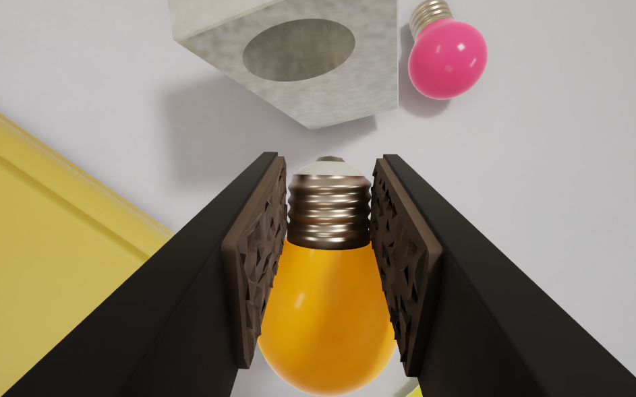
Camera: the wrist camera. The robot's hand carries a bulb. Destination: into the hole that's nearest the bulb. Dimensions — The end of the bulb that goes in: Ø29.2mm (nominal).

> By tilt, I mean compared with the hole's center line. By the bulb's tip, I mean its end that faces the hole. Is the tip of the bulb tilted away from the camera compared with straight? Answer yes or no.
no
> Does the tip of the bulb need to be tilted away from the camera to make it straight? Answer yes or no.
yes
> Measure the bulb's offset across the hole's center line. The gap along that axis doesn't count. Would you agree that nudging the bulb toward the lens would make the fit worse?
No
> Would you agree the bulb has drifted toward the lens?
No
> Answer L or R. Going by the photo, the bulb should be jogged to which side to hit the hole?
L
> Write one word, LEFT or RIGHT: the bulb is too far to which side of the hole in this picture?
RIGHT
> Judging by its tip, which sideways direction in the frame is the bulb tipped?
Right
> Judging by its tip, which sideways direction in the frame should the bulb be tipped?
Left
